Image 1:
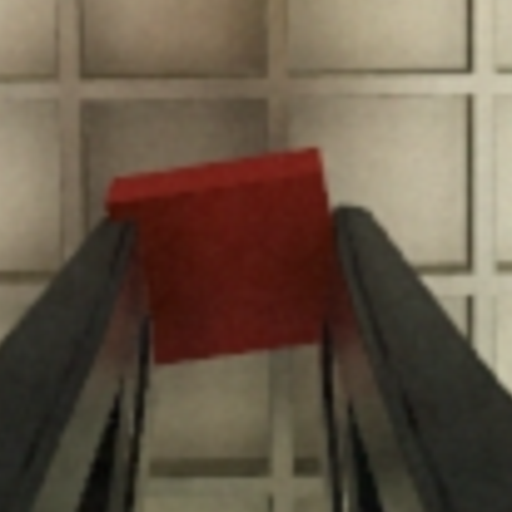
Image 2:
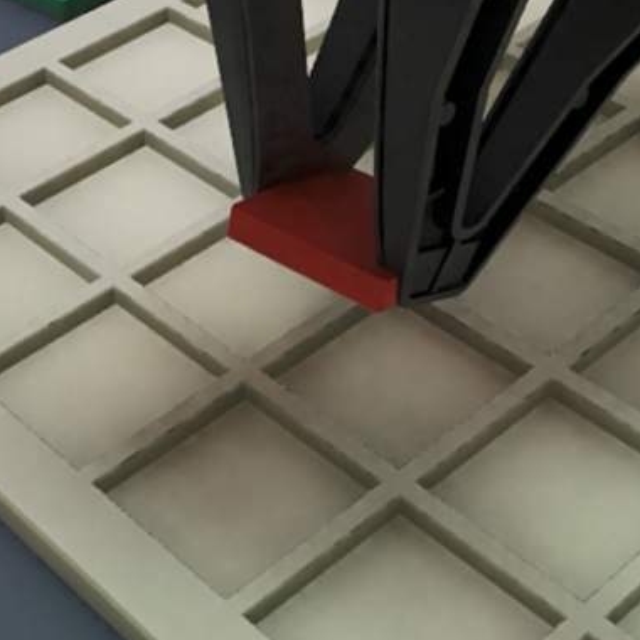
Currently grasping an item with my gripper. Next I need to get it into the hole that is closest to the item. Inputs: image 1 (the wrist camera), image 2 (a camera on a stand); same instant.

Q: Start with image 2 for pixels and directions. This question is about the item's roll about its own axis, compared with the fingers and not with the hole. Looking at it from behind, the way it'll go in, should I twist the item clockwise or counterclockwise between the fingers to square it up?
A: clockwise
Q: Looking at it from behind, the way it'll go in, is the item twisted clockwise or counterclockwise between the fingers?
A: counterclockwise
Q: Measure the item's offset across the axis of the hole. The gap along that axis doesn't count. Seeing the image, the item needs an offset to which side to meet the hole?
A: The right
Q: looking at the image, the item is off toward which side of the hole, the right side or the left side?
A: the left side
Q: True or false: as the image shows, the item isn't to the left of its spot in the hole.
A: False
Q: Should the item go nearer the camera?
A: Yes
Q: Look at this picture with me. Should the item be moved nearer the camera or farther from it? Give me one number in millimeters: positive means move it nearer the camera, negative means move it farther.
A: +6 mm
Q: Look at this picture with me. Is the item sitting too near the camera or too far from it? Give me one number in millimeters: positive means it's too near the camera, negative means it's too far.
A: -6 mm
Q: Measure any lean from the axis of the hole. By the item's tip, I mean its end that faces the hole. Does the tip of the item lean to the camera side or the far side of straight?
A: It leans to the camera side, by 12°.
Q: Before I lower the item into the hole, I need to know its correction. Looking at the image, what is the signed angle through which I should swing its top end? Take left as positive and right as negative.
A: 12°
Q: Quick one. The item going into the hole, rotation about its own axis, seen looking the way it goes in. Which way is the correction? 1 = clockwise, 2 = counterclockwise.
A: 1
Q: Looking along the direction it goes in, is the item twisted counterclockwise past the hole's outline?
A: Yes.
